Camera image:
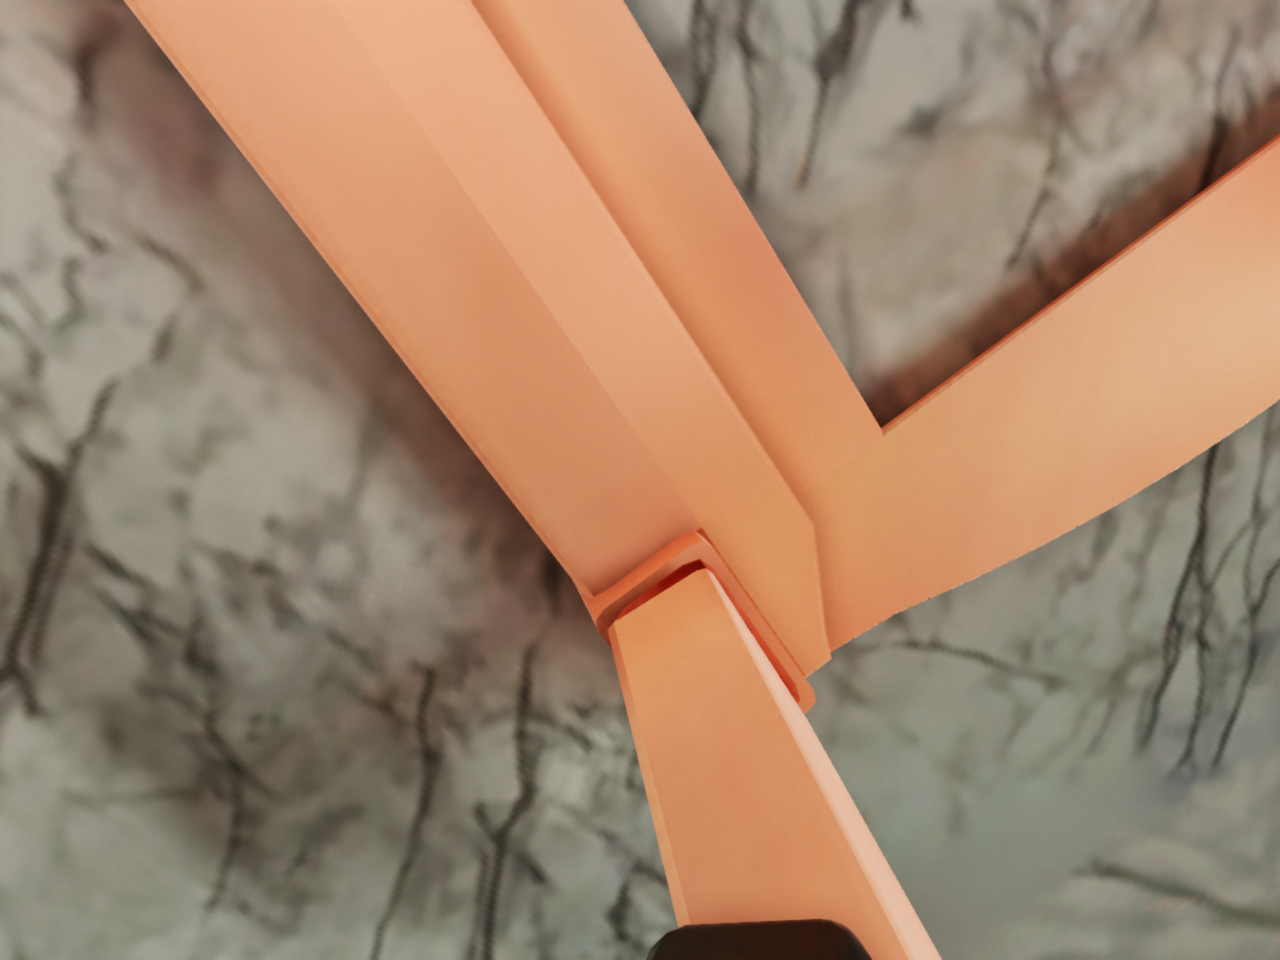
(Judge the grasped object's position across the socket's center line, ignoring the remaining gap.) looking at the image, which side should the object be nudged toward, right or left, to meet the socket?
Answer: right
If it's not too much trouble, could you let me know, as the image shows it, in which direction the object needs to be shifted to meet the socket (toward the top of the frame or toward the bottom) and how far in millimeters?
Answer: Toward the bottom of the frame, 1.1 mm
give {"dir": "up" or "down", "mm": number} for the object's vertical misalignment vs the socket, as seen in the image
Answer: {"dir": "up", "mm": 1.1}
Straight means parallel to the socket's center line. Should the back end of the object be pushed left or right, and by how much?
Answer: Right, 7°
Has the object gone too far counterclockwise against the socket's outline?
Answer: No
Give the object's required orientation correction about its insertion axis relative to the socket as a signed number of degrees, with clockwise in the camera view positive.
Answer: -2°
